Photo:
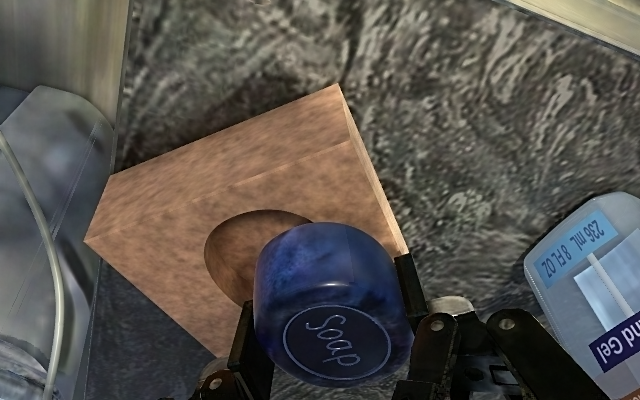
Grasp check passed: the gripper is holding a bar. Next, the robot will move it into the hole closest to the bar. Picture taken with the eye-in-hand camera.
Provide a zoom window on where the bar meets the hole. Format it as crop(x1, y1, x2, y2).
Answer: crop(170, 10, 560, 400)
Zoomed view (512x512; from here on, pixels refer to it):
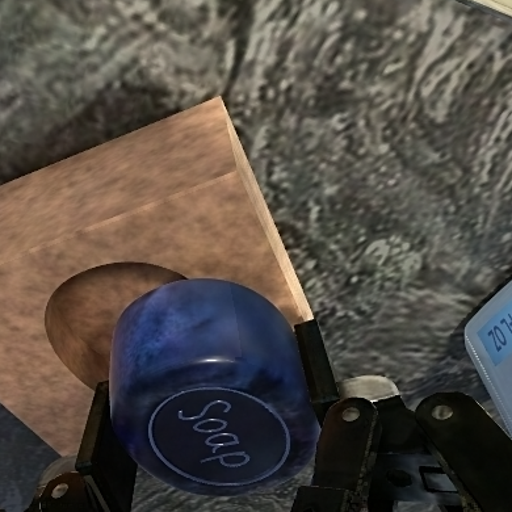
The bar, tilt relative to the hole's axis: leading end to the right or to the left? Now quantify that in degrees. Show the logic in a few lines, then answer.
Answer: Leading end at [210, 356]
20 mm back along its center line: [217, 412]
If it were straight, that would be at [217, 412]
The difference has a component of 0.3 px to the right
At about 3.52 px/mm, that's 0.3 / 3.52 = 0.1 mm
Its tail end leans asin(0.1 / 20) = 0° that way
=> 0 deg
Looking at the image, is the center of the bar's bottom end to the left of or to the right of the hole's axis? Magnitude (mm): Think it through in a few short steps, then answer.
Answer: Leading end at [210, 356], hole at [144, 344]
Gap along the axis ≈ 13.3 mm
Pushed straight in, it lands at [206, 323]
Its miss has a component of 63.0 px to the right
Scale that way ≈ 3.05 px/mm
Offset = 63.0 / 3.05 = 20.7 mm
=> Right, 20.7 mm
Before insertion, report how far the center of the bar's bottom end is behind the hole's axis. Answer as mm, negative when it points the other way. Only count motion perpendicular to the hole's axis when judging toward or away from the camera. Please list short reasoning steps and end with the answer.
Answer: Leading end at [210, 356], hole at [144, 344]
Gap along the axis ≈ 13.3 mm
Pushed straight in, it lands at [206, 323]
Its miss has a component of 15.9 px toward the viewer
Scale that way ≈ 1.98 px/mm
Offset = 15.9 / 1.98 = 8.0 mm
=> -8.0
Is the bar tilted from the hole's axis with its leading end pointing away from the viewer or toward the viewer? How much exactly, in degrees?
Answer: 0 deg
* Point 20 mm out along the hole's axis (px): [146, 395]
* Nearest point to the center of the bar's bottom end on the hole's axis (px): [145, 377]
